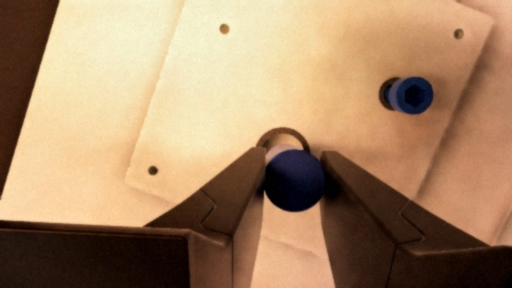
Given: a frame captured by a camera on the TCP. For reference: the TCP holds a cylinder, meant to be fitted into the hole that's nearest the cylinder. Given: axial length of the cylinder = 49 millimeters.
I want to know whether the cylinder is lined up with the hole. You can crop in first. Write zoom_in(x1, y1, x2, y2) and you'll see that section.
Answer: zoom_in(230, 100, 390, 260)
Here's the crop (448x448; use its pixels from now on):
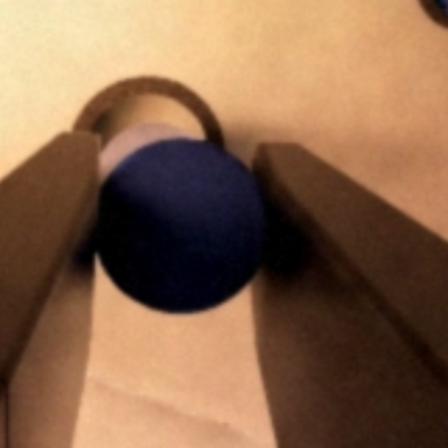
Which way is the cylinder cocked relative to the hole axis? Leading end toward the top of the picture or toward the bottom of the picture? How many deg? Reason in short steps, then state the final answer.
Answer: Leading end at (154, 181)
30 mm back along its center line: (169, 204)
If it were straight, that would be at (172, 235)
The difference has a component of 30.1 px toward the top of the picture
At about 9.14 px/mm, that's 30.1 / 9.14 = 3.3 mm
Its back end leans asin(3.3 / 30) = 6° that way, so its leading end points toward the bottom of the picture
So: down, 6°
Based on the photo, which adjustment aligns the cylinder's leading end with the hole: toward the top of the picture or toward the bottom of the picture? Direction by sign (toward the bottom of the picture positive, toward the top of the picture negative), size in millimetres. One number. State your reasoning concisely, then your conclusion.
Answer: Leading end at (154, 181), hole at (146, 154)
Gap along the axis ≈ 6.6 mm
Pushed straight in, it lands at (150, 172)
Its miss has a component of 17.8 px toward the bottom of the picture
Scale that way ≈ 7.04 px/mm
Offset = 17.8 / 7.04 = 2.5 mm
So: -2.5
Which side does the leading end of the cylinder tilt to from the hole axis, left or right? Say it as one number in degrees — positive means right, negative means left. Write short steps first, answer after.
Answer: Leading end at (154, 181)
30 mm back along its center line: (169, 204)
If it were straight, that would be at (172, 235)
The difference has a component of 3.5 px left
At about 9.35 px/mm, that's 3.5 / 9.35 = 0.4 mm
Its back end leans asin(0.4 / 30) = 1° that way, so its leading end points right
So: 1
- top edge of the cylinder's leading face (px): (154, 121)
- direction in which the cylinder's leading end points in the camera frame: [0.02, -0.03, 1.00]
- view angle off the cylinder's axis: 6°
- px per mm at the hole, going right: 7.2
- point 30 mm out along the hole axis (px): (161, 199)
